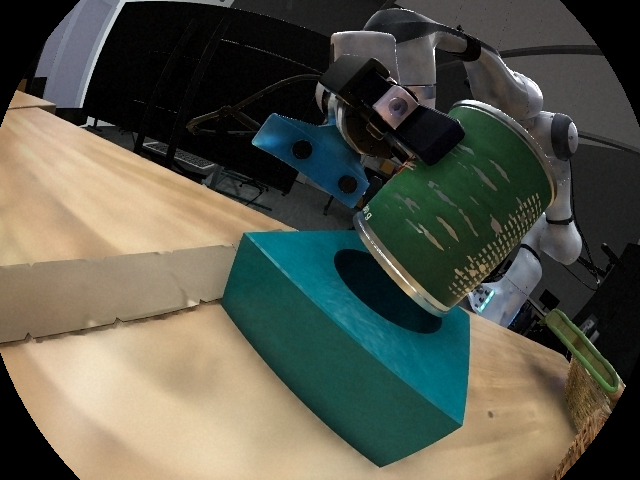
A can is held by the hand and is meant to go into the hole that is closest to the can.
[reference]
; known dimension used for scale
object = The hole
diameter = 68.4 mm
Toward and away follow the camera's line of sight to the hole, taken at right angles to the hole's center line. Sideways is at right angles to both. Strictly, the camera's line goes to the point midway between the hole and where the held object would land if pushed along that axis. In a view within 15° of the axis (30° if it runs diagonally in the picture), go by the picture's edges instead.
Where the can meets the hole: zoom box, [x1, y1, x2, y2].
[230, 110, 550, 430]
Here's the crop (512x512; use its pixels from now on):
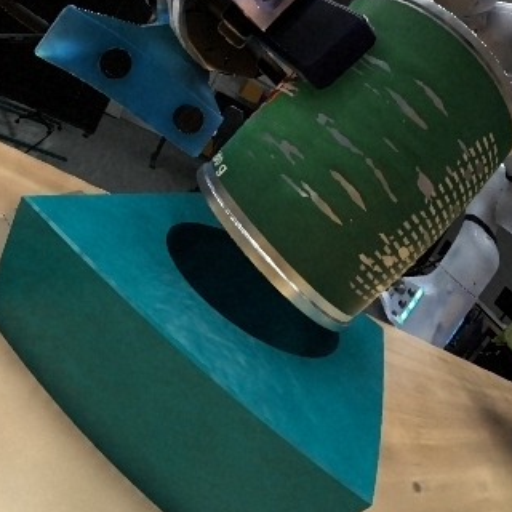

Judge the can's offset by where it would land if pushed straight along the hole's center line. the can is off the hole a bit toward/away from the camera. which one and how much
toward, 3 mm

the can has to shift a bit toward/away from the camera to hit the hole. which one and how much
away, 3 mm

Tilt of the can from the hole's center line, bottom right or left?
Left

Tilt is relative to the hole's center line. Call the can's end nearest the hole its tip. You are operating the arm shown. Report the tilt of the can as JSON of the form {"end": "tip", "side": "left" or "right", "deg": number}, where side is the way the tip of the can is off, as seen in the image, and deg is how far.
{"end": "tip", "side": "left", "deg": 12.8}
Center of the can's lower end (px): (275, 245)
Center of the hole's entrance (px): (258, 281)
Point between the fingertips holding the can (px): (409, 152)
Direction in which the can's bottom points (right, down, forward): [-0.62, 0.70, 0.37]
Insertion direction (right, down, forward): [-0.44, 0.83, 0.34]
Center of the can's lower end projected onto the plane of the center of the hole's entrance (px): (251, 280)
